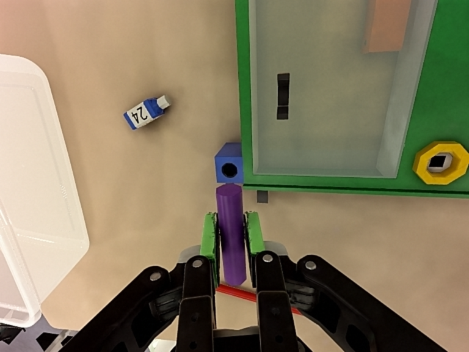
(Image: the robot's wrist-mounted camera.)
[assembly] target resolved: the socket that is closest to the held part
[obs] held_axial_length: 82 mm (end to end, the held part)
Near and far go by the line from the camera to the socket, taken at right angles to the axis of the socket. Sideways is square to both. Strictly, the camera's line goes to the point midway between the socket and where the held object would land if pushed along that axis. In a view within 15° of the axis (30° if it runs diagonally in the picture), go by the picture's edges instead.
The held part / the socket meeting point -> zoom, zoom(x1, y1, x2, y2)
zoom(190, 130, 290, 230)
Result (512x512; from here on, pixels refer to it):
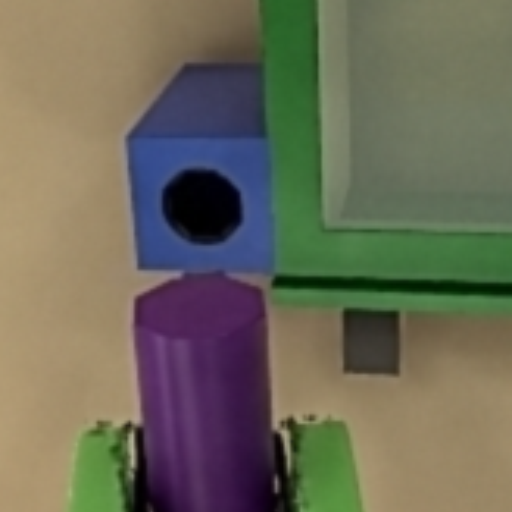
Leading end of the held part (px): [204, 285]
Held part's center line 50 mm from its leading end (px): [212, 441]
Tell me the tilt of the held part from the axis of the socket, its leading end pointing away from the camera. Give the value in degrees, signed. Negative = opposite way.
6
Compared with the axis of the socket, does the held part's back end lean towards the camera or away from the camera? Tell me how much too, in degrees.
Towards, 6 degrees
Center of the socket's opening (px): [202, 206]
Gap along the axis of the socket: 18 mm
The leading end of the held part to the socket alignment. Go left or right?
Left
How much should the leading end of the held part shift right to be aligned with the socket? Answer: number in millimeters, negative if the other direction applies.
-7
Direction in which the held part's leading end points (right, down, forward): [-0.04, -0.40, 0.91]
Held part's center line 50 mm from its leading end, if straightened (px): [130, 440]
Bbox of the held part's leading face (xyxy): [183, 266, 225, 304]
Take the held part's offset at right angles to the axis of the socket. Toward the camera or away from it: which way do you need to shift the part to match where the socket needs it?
Toward
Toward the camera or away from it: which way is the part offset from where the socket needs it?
Away
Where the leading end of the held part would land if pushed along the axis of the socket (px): [224, 243]
